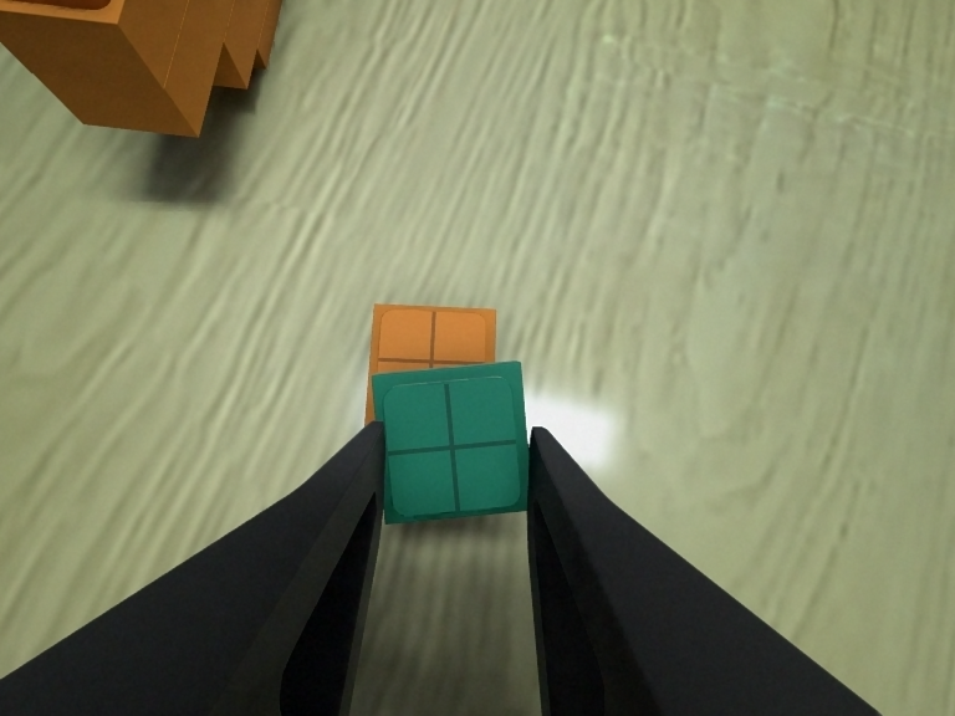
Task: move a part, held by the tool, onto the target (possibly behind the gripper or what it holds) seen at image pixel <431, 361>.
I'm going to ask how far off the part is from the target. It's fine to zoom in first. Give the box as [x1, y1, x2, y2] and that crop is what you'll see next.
[270, 280, 700, 710]
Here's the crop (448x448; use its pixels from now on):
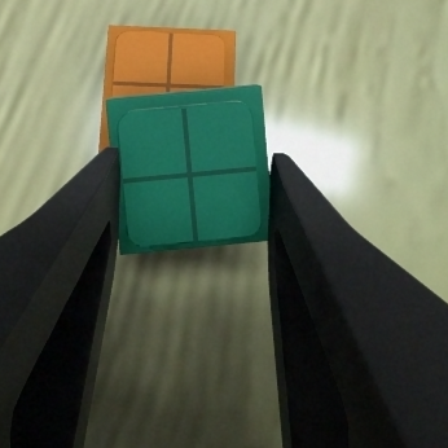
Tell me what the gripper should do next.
Tilt the part's top 15 deg up in the image, pivoting on its bottom. Roll it 7 deg clockwise, as seen from its top. Move the part 5.6 mm left and 18.6 mm up in the image. Then guide it straight on.
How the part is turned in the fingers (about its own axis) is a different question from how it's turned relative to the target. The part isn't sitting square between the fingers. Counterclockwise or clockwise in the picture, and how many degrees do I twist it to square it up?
Clockwise, 7°
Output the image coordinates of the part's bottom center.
(191, 163)
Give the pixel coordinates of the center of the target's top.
(168, 85)
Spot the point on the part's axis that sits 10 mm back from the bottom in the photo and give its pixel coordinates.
(190, 170)
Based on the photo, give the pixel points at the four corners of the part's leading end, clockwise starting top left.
(112, 97), (257, 84), (270, 228), (125, 242)
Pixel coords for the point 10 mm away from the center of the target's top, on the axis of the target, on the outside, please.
(166, 74)
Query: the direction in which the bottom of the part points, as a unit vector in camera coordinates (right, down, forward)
[-0.02, -0.02, 1.00]
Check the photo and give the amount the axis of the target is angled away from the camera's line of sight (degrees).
14
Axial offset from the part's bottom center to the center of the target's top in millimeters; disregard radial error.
Unclear when looking along the axis: roughly 2 to 17 mm. A look from the side would settle it.
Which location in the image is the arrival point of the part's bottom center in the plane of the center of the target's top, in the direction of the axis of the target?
(191, 165)
